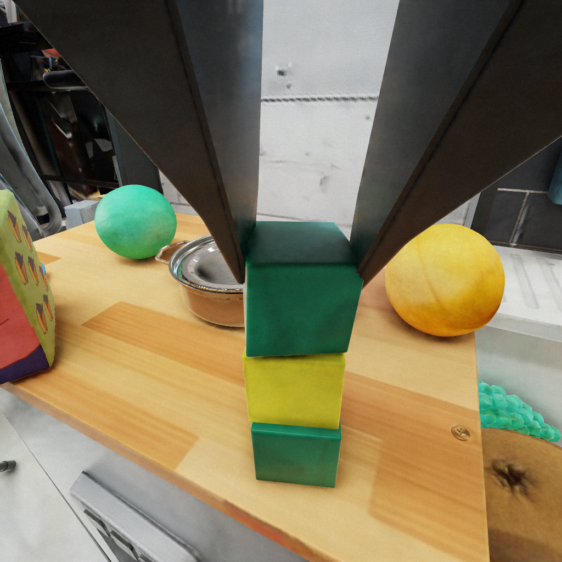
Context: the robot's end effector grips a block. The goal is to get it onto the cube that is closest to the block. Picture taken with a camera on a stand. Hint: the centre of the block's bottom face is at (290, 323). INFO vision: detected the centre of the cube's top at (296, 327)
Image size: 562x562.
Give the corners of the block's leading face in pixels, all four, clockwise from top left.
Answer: (243, 298), (323, 297), (347, 353), (246, 358)

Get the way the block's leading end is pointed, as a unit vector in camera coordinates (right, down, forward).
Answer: [-0.06, 0.86, 0.51]

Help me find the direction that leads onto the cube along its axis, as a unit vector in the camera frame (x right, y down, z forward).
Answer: [0.02, 0.87, 0.50]

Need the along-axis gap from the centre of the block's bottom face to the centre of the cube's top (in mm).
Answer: 1.7

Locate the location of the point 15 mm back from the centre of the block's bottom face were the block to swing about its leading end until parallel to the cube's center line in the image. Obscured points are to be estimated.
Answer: (289, 282)

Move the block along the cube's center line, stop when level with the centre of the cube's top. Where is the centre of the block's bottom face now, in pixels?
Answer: (290, 327)

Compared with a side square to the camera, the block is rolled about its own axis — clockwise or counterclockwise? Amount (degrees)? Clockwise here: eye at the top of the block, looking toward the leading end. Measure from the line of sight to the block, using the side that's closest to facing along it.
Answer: 12° counterclockwise

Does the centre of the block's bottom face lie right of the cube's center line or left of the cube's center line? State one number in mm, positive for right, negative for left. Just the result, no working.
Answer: -1.9

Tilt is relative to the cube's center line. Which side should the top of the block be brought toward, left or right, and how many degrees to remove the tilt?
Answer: Left, 5°

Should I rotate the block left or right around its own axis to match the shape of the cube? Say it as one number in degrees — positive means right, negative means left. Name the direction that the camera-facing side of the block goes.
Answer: -14

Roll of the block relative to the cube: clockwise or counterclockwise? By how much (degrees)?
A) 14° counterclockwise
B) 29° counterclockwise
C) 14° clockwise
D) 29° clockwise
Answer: A

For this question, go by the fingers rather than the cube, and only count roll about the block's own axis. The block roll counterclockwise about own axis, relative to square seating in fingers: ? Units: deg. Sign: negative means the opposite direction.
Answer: 13
